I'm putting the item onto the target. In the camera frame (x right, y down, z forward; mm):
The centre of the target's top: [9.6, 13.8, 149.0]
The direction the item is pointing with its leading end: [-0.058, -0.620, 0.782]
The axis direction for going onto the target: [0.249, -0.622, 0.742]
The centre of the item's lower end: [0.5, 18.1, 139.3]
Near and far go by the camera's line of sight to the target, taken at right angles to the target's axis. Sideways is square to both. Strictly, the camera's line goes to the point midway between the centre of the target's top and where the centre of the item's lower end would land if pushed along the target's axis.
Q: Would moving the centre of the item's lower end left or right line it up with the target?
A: Right
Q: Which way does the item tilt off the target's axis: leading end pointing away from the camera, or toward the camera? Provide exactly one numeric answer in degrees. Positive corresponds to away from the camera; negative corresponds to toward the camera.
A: +5
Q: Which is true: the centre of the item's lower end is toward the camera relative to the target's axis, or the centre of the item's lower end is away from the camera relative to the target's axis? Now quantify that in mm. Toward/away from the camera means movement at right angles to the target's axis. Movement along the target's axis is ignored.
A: 2 mm toward
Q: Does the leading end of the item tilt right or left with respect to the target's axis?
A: Left
